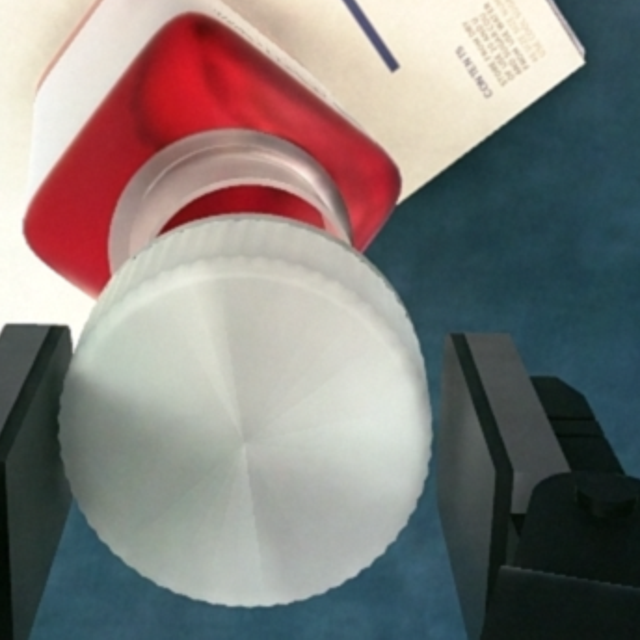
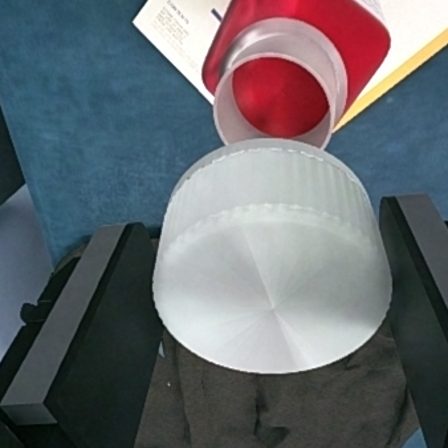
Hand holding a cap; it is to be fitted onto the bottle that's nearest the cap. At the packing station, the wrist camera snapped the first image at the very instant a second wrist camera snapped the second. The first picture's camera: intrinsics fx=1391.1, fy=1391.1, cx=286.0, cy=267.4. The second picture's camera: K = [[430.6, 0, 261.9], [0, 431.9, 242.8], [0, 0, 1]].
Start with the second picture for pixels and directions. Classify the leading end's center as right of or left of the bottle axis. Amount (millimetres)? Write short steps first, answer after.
Leading end at (269, 232), bottle at (272, 117)
Gap along the axis ≈ 47.0 mm
Pushed straight on, it lands at (295, 131)
Its miss has a component of 25.3 px right
Scale that way ≈ 3.56 px/mm
Offset = 25.3 / 3.56 = 7.1 mm
Final answer: Right, 7.1 mm
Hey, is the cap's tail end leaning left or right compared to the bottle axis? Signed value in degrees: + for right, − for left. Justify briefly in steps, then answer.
Leading end at (269, 232)
10 mm back along its center line: (270, 266)
If it were straight, that would be at (261, 265)
The difference has a component of 9.0 px right
At about 5.49 px/mm, that's 9.0 / 5.49 = 1.6 mm
Its tail end leans asin(1.6 / 10) = 9° that way, so its leading end points left
Final answer: 9
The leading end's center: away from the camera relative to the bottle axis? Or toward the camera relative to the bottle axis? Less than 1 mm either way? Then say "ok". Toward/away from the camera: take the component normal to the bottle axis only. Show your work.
The second picture: leading end at (269, 232), bottle at (272, 117)
The first picture: leading end at (251, 380), bottle at (247, 288)
Let g be the gap along the axis, d the offset away from the second picture's camera, and s the offset to the right in the second picture
s ≈ 7.1 mm
In the second picture it looks 20.7 mm out along the axis: 0.41 g + 0.91 d - 0.06 s = 20.7
In the first picture it looks 10.3 mm out along the axis: 0.34 g - 0.68 d - 0.65 s = 10.3
Solving: g = 47.5 mm, d = 1.8 mm
Final answer: Away
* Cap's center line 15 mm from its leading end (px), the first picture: (247, 429)
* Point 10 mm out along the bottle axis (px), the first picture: (257, 310)
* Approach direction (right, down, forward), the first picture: [-0.16, -0.30, 0.94]
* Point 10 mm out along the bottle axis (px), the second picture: (267, 133)
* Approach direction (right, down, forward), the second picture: [0.16, -0.62, 0.76]
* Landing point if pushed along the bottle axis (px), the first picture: (209, 261)
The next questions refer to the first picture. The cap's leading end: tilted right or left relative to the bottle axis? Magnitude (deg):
Right, 8°
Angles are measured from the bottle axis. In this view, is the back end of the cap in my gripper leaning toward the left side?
Yes
